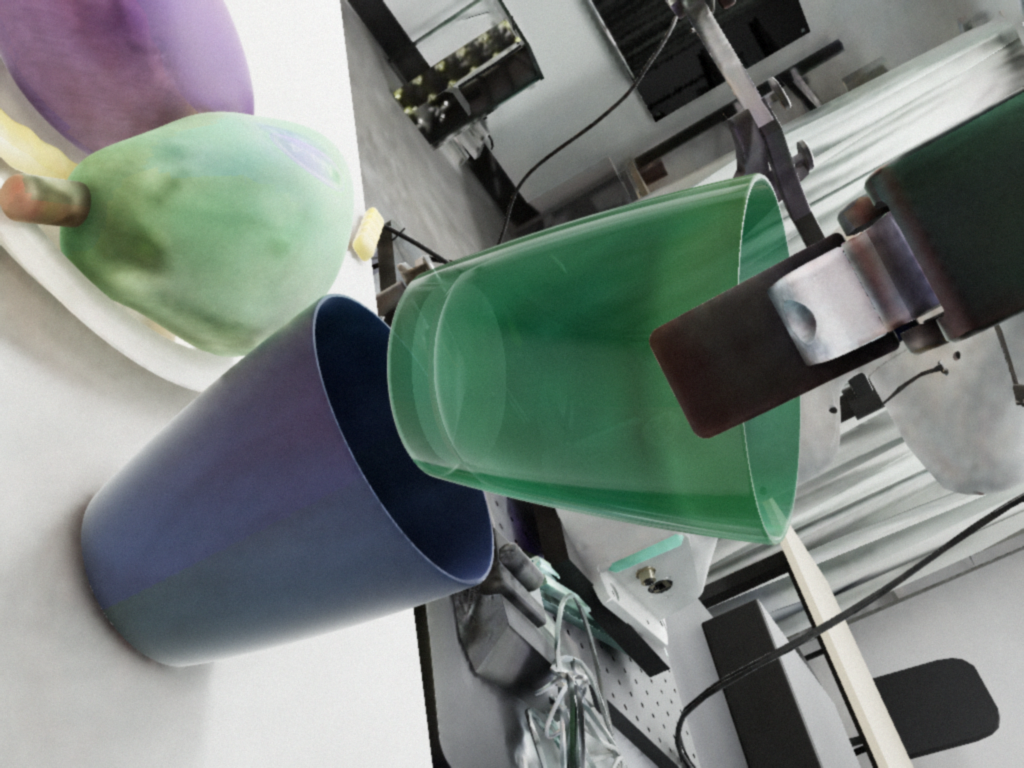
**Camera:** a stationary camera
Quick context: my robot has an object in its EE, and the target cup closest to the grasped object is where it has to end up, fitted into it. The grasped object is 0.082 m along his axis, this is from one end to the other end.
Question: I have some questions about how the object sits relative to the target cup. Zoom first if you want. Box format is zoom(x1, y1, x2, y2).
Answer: zoom(160, 40, 720, 600)
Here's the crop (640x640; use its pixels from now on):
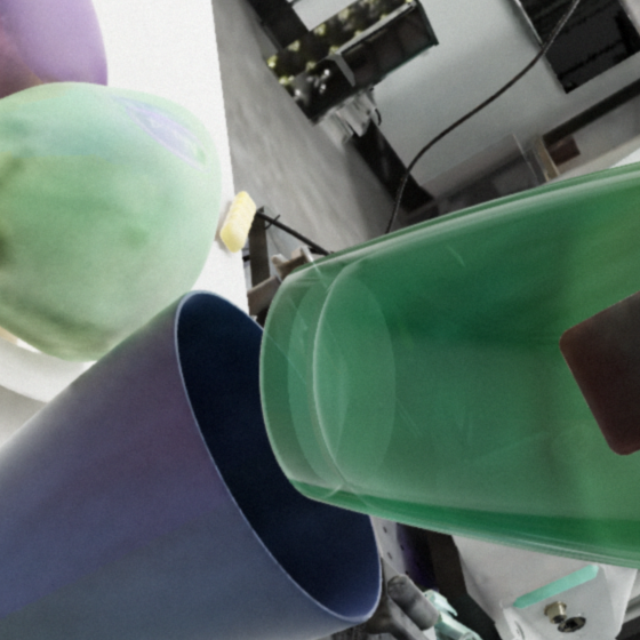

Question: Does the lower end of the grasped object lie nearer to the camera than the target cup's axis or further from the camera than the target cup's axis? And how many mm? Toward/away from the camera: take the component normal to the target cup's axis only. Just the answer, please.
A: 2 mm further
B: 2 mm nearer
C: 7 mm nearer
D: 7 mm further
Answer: D

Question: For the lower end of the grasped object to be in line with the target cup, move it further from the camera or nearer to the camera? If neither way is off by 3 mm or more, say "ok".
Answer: Nearer

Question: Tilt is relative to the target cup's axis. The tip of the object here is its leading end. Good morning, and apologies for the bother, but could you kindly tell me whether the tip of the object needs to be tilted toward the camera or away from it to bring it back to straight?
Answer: Toward

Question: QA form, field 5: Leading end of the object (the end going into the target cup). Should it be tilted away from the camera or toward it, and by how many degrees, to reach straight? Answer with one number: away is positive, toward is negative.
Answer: -12.1°
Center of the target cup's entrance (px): x=283, y=452
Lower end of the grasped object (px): x=315, y=382
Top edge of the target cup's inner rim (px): x=197, y=295
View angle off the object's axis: 62.8°
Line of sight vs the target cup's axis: 69.8°
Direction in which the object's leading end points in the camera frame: [-0.92, 0.04, 0.39]
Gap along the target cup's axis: 12 mm
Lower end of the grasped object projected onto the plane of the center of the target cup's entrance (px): x=271, y=406
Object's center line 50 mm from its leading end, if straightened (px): x=520, y=270
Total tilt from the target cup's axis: 26.0°
